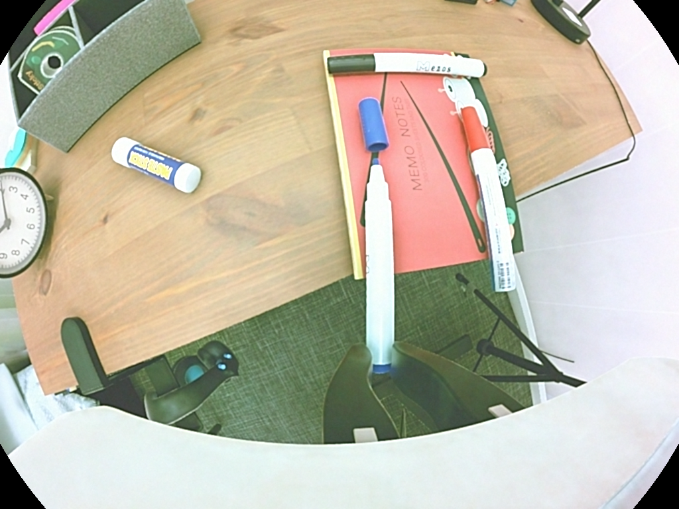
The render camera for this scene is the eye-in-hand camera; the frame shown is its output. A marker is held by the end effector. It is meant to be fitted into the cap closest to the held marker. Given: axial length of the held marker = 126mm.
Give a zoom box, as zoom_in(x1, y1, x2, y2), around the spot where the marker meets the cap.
zoom_in(330, 90, 430, 190)
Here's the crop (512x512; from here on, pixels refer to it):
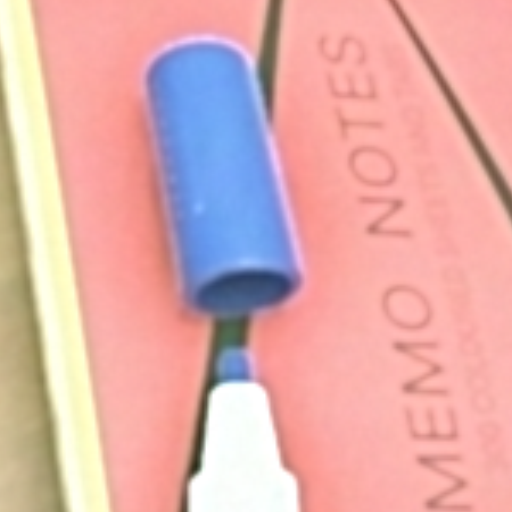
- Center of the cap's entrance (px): (243, 291)
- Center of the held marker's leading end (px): (235, 353)
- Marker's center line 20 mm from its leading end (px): (242, 502)
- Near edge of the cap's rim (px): (239, 270)
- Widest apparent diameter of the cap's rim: 100 px
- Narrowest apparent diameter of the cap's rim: 41 px
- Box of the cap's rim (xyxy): [193, 269, 293, 312]
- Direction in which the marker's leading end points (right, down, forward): [0.00, -0.99, 0.16]
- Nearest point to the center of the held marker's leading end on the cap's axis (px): (254, 345)

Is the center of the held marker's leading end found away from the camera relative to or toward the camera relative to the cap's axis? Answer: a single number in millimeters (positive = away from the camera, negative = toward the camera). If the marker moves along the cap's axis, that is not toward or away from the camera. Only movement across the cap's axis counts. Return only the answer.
1.7

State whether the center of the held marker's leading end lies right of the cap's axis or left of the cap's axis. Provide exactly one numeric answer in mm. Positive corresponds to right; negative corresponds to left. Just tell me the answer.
-2.4

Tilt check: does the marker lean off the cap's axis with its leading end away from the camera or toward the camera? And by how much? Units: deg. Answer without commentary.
Away, 7°

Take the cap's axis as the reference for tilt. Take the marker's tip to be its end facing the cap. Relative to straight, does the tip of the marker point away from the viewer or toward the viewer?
away

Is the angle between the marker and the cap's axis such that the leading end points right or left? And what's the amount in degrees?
Right, 6°

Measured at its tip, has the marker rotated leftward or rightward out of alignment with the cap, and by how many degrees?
Rightward, 6°
